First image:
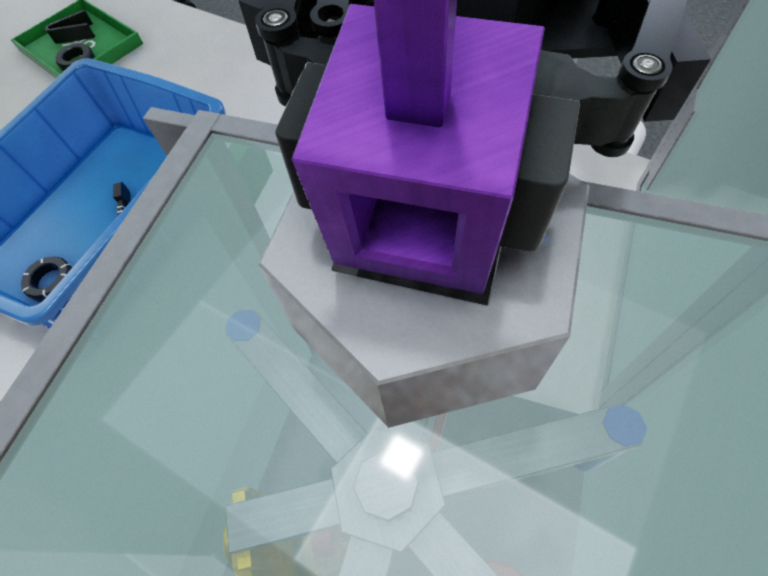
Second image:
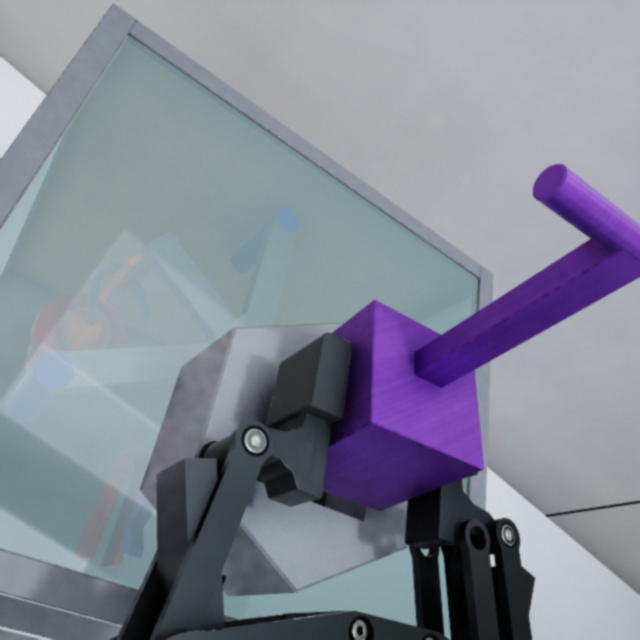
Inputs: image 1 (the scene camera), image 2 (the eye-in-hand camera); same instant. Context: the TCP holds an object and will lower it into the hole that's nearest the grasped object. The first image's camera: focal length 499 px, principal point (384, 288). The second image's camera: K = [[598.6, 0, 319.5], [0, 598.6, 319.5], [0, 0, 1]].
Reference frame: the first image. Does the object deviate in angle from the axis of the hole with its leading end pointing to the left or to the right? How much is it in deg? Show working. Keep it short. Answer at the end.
Leading end at (423, 212)
30 mm back along its center line: (422, 109)
If it were straight, that would be at (423, 91)
The difference has a component of 0.0 px to the left
At about 6.7 px/mm, that's 0.0 / 6.7 = 0.0 mm
Its back end leans asin(0.0 / 30) = 0° that way
=> 0 degrees
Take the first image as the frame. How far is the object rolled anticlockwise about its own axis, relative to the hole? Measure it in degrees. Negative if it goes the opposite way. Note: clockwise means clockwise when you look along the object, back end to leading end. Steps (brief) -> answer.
Across its leading end, its midline runs from (352, 200) to (496, 226)
Matched to the hole, that would run from (353, 198) to (496, 228)
So it's rolled about 2° anticlockwise
=> 2
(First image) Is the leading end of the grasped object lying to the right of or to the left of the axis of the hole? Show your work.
Leading end at (423, 212), hole at (427, 223)
Gap along the axis ≈ 3.6 mm
Pushed straight in, it lands at (423, 223)
Its miss has a component of 4.0 px to the left
Scale that way ≈ 4.78 px/mm
Offset = 4.0 / 4.78 = 0.8 mm
=> Left
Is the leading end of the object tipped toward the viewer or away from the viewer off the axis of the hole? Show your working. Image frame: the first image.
Leading end at (423, 212)
30 mm back along its center line: (422, 109)
If it were straight, that would be at (423, 91)
The difference has a component of 17.1 px toward the viewer
At about 4.65 px/mm, that's 17.1 / 4.65 = 3.7 mm
Its back end leans asin(3.7 / 30) = 7° that way, so its leading end points away from the viewer
=> Away
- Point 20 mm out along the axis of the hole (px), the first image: (427, 155)
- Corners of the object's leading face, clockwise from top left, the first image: (370, 142), (508, 164), (483, 294), (332, 264)
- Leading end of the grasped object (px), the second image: (334, 436)
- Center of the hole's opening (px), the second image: (323, 439)
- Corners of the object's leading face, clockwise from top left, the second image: (290, 364), (381, 404), (380, 511), (276, 475)
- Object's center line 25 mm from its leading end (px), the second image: (400, 398)
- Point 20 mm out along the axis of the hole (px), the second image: (374, 420)
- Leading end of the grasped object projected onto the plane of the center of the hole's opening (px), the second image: (326, 439)
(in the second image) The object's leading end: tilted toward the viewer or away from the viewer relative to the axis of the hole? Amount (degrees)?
3 degrees toward
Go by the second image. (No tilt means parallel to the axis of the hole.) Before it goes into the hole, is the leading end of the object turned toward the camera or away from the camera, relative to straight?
toward
